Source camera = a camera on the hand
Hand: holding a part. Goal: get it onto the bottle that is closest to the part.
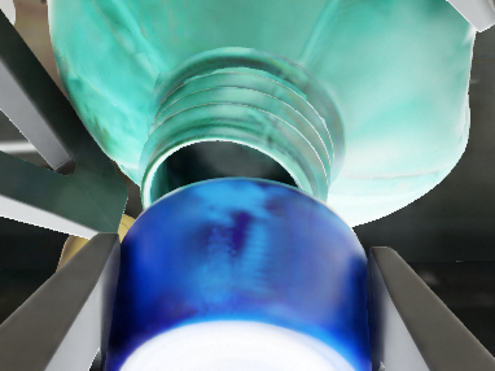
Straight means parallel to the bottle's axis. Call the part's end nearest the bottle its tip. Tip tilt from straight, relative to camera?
2.3° toward the camera.

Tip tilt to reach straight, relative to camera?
2.3° away from the camera.

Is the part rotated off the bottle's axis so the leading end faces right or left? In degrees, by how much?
Left, 7.9 degrees

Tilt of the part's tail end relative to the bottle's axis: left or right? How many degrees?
Right, 7.9 degrees

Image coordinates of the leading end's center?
(242, 269)

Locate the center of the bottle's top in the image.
(225, 208)

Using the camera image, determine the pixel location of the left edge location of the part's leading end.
(118, 250)

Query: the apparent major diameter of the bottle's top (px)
178 px

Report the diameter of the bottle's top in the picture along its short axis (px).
137 px

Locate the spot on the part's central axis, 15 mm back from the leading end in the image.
(238, 363)

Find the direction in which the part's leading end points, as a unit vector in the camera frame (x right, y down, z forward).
[0.04, -0.50, 0.87]

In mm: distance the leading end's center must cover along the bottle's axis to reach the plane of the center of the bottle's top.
12.0 mm

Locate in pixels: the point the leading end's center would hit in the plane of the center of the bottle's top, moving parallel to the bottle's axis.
(254, 212)
